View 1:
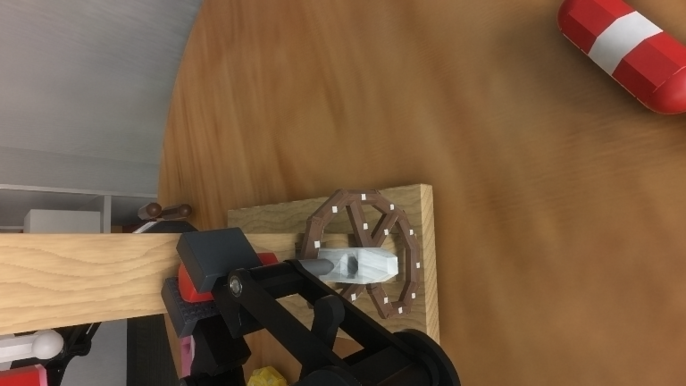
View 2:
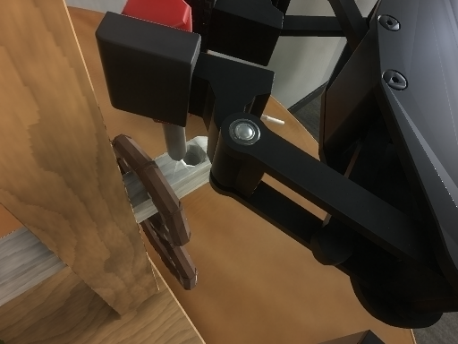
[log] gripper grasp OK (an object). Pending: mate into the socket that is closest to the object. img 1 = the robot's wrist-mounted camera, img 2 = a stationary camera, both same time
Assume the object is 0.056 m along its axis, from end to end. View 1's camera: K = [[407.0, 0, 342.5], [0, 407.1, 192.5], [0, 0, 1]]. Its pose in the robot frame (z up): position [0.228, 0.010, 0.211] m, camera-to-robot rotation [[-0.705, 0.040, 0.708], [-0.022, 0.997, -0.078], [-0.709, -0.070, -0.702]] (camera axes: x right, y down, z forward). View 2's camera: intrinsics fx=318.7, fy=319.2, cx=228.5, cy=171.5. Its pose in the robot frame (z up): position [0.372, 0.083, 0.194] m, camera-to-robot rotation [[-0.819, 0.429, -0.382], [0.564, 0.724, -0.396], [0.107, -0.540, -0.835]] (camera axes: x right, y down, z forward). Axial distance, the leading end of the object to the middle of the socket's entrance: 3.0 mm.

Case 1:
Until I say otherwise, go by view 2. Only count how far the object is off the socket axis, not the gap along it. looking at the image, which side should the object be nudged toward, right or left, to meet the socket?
right
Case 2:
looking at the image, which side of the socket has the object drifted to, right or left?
left
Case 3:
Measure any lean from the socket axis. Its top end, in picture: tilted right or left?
left
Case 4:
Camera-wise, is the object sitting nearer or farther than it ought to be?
nearer
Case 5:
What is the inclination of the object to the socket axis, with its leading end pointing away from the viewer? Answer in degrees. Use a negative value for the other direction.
3.3
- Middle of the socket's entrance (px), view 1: (349,265)
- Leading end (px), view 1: (332,265)
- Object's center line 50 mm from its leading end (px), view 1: (204,277)
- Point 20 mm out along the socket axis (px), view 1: (308,268)
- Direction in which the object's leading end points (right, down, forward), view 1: [0.76, 0.04, 0.65]
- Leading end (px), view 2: (178,158)
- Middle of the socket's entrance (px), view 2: (192,155)
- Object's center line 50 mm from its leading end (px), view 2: (159,33)
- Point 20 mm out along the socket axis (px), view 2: (192,117)
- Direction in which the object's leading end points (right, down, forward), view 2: [-0.06, 0.49, 0.87]
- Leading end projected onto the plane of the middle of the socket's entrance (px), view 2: (178,163)
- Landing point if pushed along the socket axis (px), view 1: (338,265)
